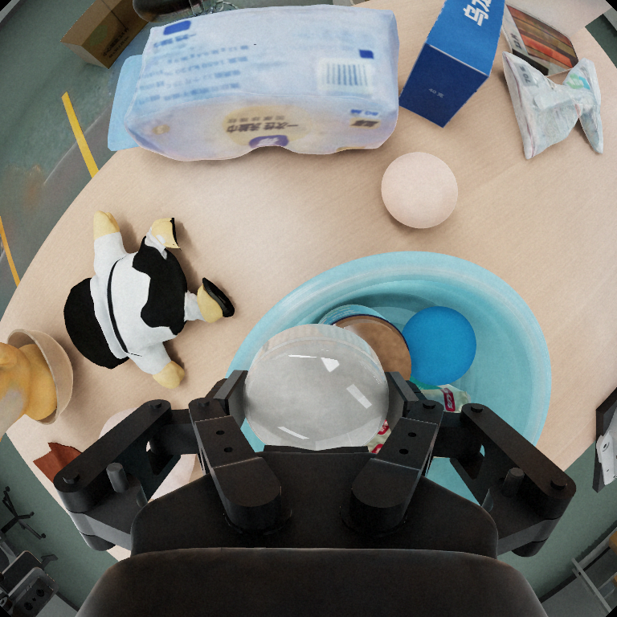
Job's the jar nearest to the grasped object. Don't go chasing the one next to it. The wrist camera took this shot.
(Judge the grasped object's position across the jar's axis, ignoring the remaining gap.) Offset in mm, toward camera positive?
9 mm

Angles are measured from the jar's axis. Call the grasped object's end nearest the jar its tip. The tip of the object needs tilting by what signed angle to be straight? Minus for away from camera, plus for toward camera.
-11.2°

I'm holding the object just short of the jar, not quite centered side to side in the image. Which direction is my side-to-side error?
Leftward.

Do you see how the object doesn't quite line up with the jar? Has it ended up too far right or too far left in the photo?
It's ended up too far left.

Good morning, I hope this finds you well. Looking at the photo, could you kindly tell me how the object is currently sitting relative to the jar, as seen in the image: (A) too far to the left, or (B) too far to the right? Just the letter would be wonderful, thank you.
A
